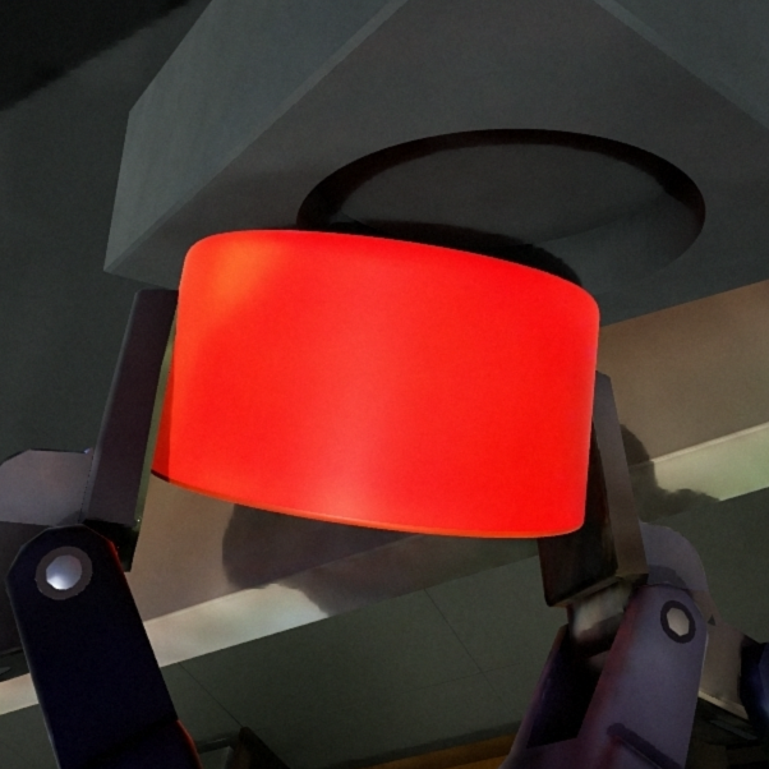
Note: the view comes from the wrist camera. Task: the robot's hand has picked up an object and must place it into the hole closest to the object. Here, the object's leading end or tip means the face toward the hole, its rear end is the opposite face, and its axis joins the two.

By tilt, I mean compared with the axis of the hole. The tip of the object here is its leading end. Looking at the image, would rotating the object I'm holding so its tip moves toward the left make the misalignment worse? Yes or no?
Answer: No

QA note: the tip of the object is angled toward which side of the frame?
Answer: Right

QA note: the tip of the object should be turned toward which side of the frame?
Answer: Left

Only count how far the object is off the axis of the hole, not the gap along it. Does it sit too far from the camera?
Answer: No.

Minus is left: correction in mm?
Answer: 17.1 mm

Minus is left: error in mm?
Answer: -17.1 mm

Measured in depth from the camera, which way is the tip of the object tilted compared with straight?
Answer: Toward the camera

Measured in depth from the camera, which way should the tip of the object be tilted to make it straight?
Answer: Away from the camera

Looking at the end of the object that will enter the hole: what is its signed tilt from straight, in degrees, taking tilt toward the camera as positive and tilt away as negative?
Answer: 13°
